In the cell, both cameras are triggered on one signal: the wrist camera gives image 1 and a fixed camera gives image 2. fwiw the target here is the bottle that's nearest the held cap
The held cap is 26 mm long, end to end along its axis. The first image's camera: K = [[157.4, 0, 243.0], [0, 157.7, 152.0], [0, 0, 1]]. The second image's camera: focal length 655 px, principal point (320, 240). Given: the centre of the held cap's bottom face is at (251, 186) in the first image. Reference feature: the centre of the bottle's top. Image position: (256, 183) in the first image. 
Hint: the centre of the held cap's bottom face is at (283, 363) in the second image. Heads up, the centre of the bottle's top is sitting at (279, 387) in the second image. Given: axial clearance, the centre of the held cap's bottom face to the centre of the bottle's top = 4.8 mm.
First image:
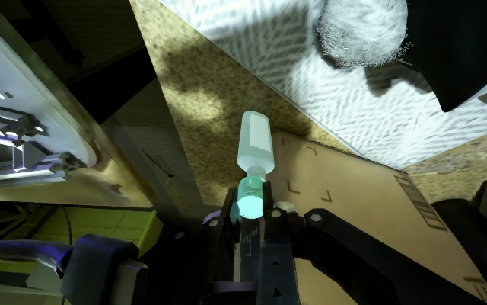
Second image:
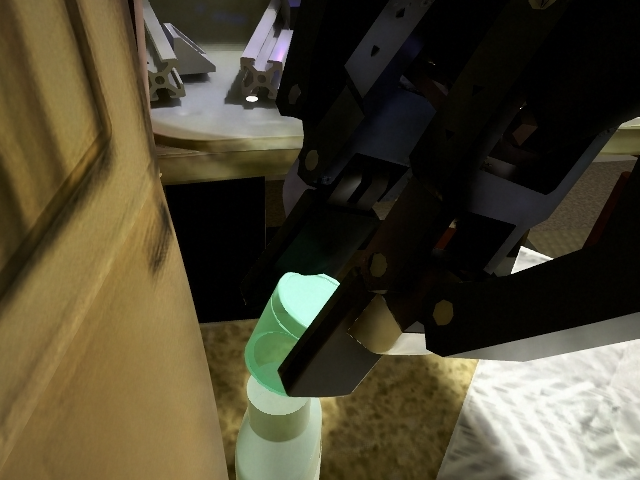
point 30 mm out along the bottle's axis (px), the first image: (256, 215)
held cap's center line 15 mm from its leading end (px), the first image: (251, 198)
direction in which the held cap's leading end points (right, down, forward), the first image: [0.05, -0.43, 0.90]
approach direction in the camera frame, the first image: [0.05, -0.72, 0.69]
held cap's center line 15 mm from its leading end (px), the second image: (304, 327)
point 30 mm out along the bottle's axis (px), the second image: (279, 312)
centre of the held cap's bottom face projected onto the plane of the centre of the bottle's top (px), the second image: (282, 374)
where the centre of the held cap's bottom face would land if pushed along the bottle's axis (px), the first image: (251, 181)

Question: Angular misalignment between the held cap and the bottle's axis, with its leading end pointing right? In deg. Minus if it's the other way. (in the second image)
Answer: -21

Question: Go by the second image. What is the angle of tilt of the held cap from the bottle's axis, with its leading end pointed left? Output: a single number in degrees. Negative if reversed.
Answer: 21

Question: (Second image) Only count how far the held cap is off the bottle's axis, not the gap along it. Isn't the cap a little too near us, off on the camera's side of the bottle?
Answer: No

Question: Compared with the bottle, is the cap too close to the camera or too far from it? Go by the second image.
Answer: Too far

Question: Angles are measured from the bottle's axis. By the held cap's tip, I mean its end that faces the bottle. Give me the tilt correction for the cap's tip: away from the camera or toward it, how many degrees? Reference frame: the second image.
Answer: Away from the camera, 3°

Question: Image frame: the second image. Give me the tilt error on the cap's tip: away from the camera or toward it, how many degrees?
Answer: Toward the camera, 3°

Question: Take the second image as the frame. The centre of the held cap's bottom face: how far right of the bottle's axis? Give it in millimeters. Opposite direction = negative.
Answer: 1.0

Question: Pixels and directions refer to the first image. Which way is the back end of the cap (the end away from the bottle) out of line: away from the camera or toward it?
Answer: Toward it

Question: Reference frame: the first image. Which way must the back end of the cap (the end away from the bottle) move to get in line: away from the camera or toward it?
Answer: Away from the camera

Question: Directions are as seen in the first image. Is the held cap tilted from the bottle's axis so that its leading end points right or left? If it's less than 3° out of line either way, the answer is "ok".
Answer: ok
